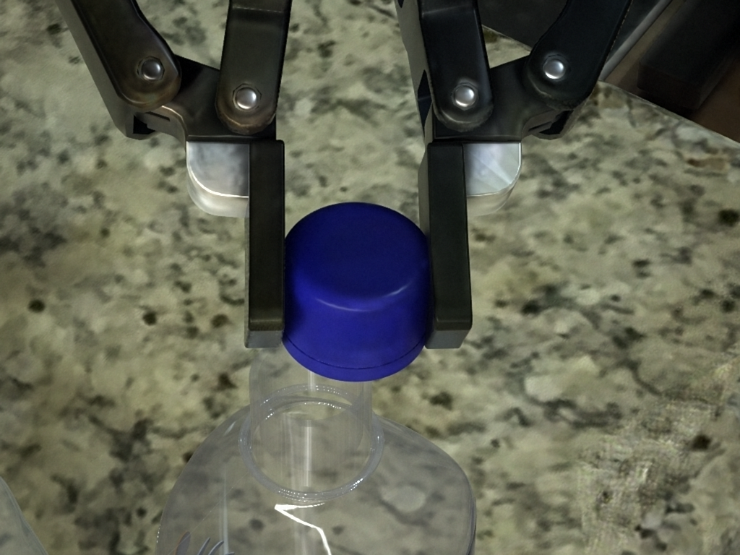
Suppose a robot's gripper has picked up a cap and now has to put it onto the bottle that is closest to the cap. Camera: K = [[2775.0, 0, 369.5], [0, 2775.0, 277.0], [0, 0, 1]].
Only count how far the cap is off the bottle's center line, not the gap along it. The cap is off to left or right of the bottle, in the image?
Right
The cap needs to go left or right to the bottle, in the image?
Left
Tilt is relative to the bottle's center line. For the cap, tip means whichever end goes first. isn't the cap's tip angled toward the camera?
yes
